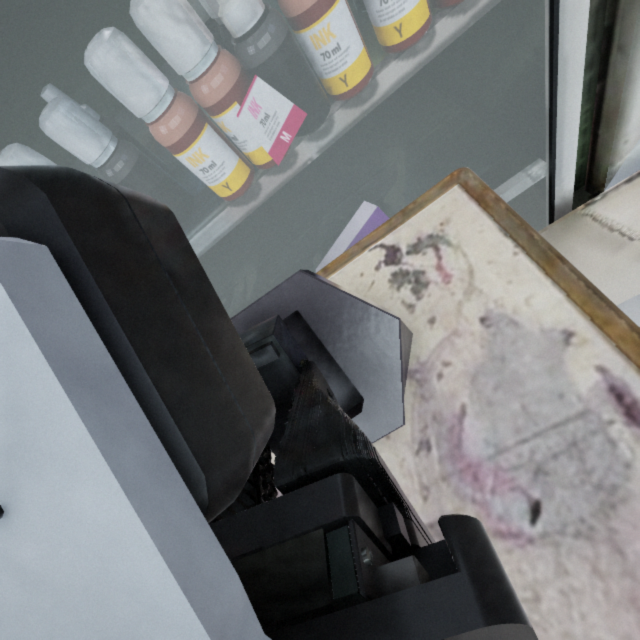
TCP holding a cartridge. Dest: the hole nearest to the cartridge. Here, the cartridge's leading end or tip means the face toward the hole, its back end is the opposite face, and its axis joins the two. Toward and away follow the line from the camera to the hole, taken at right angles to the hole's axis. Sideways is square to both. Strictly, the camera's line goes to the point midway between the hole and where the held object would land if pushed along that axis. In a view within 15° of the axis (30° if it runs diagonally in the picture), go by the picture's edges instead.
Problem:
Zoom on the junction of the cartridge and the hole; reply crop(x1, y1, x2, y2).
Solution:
crop(160, 210, 410, 460)
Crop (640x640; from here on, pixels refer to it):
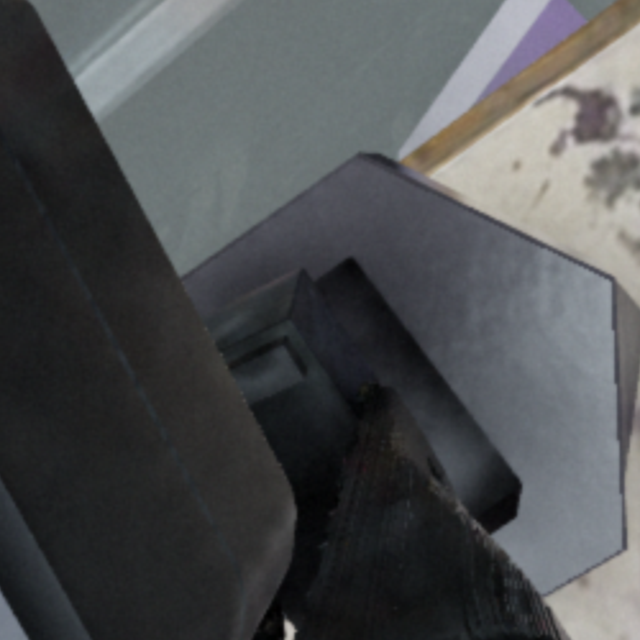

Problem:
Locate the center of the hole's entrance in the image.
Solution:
(380, 427)

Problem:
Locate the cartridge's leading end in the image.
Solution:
(319, 430)

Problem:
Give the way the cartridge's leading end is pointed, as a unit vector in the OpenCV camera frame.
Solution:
[-0.01, -0.39, 0.92]

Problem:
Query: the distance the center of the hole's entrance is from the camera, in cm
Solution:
16.5 cm

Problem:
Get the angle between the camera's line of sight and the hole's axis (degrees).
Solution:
19

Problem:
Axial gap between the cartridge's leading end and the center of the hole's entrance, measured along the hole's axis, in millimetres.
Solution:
8 mm

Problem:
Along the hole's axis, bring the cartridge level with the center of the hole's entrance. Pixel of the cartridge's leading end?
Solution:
(328, 416)

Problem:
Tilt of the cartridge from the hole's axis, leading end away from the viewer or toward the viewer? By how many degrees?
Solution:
10° toward

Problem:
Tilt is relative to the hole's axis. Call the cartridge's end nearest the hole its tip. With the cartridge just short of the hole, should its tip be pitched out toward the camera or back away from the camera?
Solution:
Back away from the camera

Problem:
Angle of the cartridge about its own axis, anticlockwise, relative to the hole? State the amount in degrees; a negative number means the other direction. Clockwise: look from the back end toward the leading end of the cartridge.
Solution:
-8

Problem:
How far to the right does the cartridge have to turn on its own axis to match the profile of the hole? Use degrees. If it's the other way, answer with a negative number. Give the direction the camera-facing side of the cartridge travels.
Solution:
-8

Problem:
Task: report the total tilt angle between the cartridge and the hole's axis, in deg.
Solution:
16
